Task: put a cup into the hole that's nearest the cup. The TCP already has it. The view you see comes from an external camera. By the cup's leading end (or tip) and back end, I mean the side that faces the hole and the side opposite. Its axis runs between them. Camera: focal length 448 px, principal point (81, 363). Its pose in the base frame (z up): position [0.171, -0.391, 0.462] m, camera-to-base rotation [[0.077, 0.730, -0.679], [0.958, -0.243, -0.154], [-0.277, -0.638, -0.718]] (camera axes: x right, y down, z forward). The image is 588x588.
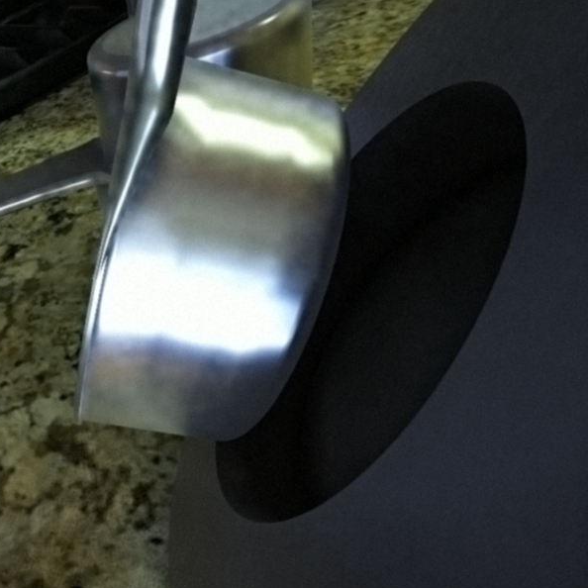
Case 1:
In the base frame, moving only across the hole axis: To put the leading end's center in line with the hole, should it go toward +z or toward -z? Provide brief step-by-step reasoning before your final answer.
Move toward the bottom of the picture ≈ 2.1 mm, along [0.43, -0.59, -0.68]
Move further from the camera ≈ -8.2 mm, along [-0.83, 0.05, -0.56]
z: 2.1 × -0.68 + -8.2 × -0.56 = 3.2 mm
Answer: +z
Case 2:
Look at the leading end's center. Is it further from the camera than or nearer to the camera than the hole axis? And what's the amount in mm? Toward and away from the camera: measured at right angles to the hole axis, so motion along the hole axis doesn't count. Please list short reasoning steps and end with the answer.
Leading end at (264, 283), hole at (311, 316)
Gap along the axis ≈ 6.3 mm
Pushed straight in, it lands at (300, 297)
Its miss has a component of 18.9 px further from the camera
Scale that way ≈ 2.32 px/mm
Offset = 18.9 / 2.32 = 8.1 mm
Answer: further, 8.1 mm
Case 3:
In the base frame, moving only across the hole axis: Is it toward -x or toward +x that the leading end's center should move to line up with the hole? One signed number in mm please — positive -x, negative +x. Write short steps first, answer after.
Move toward the bottom of the picture ≈ 2.1 mm, along [0.43, -0.59, -0.68]
Move further from the camera ≈ -8.2 mm, along [-0.83, 0.05, -0.56]
x: 2.1 × 0.43 + -8.2 × -0.83 = 7.7 mm
Answer: -7.7
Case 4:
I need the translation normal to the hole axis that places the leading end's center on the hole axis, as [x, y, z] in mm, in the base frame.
[7.6, -1.6, 3.2]
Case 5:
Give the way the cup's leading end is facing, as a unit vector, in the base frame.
[0.28, 0.89, -0.36]
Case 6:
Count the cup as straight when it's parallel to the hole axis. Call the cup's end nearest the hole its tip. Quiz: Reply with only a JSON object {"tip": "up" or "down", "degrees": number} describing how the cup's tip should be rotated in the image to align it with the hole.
{"tip": "down", "degrees": 9}
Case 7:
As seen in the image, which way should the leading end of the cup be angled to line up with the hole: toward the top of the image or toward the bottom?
bottom
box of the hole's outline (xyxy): [215, 81, 525, 521]
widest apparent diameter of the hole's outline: 500 px
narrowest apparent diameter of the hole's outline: 201 px
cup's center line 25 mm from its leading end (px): (117, 253)
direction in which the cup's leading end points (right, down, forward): [0.97, 0.22, -0.07]
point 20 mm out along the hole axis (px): (186, 267)
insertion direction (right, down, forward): [0.93, 0.37, -0.03]
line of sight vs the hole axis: 69°
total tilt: 9°
